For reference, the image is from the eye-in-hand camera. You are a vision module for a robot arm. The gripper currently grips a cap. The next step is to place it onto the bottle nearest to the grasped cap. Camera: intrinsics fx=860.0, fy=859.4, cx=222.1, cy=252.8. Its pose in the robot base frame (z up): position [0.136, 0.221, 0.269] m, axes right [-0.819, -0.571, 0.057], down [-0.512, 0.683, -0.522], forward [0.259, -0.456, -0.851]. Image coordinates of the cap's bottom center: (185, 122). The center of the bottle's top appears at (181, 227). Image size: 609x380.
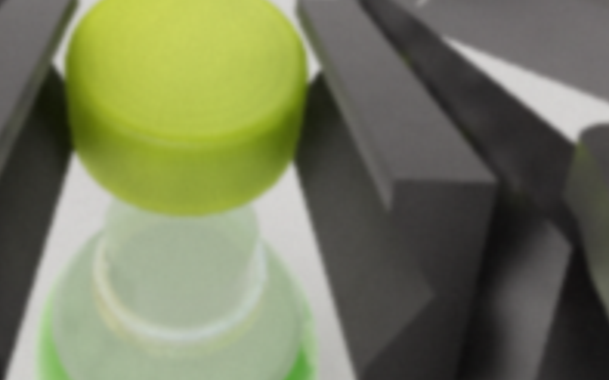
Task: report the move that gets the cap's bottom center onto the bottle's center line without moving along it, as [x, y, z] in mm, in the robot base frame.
[1.8, -2.3, 0.0]
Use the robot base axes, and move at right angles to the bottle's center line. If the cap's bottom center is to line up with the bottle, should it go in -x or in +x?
+x
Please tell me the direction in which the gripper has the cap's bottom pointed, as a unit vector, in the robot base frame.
[0.00, 0.00, -1.00]
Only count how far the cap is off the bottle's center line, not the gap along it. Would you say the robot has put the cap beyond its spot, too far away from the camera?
No
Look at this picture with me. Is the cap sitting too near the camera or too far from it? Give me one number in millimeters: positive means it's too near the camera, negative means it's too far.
+2.9 mm
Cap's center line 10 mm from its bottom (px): (187, 69)
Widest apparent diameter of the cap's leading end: 229 px
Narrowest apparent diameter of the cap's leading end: 177 px
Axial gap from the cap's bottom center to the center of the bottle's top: 30.0 mm
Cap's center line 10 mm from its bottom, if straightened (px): (187, 69)
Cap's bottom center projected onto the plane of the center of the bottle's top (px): (182, 242)
